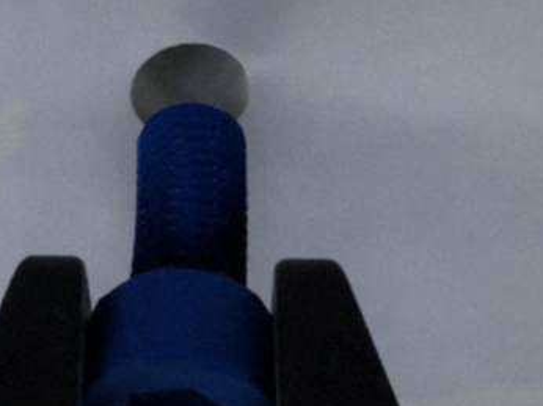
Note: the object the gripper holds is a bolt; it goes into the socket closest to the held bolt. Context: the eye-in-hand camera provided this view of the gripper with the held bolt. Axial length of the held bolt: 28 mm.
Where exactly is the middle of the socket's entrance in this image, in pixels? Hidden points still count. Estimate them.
(190, 93)

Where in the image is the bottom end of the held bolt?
(192, 140)

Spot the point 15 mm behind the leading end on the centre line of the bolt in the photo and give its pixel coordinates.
(185, 282)

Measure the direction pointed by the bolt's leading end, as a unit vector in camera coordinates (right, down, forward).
[0.12, -0.56, 0.82]

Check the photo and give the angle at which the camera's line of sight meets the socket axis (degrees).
36

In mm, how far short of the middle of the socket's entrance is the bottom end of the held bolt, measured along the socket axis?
6.8 mm

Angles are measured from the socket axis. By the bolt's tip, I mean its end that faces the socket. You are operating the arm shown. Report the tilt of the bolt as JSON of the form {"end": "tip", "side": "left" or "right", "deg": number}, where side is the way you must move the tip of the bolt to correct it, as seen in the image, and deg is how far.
{"end": "tip", "side": "left", "deg": 6}

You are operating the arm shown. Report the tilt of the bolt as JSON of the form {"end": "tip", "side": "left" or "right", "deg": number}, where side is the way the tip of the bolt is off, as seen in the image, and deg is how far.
{"end": "tip", "side": "right", "deg": 6}

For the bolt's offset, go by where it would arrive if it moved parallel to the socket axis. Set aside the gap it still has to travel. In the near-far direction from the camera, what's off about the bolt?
It's too near the camera.
